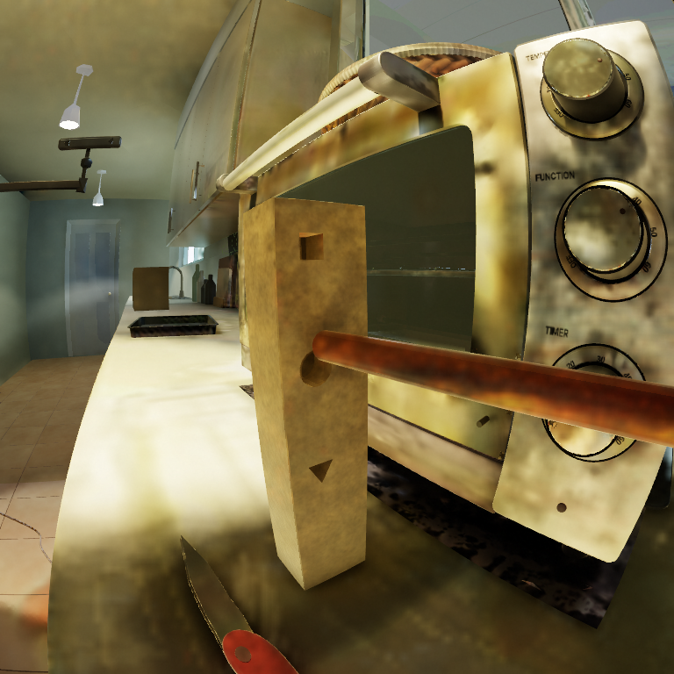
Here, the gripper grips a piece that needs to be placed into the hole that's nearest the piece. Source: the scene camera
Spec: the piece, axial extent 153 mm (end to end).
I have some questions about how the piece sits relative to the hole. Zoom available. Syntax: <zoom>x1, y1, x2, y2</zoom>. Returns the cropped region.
<zoom>240, 250, 420, 430</zoom>
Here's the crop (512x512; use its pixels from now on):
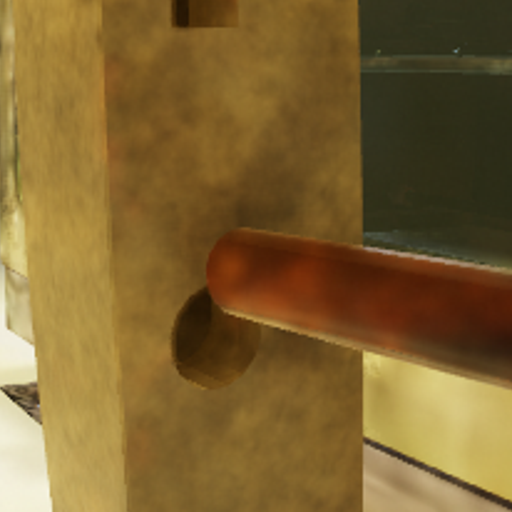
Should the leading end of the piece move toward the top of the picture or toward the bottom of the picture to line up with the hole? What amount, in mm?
7.6 mm down
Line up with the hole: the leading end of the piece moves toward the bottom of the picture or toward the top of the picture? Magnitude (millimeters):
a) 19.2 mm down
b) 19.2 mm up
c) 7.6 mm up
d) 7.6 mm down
d
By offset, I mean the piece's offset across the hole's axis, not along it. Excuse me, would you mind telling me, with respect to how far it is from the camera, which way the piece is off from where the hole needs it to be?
Too near the camera
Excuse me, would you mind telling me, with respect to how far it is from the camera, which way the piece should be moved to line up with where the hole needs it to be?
Farther from the camera
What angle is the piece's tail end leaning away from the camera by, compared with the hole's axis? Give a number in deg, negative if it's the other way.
2
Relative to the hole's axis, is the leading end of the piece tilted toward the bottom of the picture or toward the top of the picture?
Down
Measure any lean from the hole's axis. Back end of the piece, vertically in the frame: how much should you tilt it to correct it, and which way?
3°, down
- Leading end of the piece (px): (232, 268)
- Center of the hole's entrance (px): (216, 336)
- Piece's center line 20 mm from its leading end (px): (360, 294)
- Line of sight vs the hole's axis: 34°
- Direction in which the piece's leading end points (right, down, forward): [-0.61, -0.10, 0.78]
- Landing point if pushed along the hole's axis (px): (202, 259)
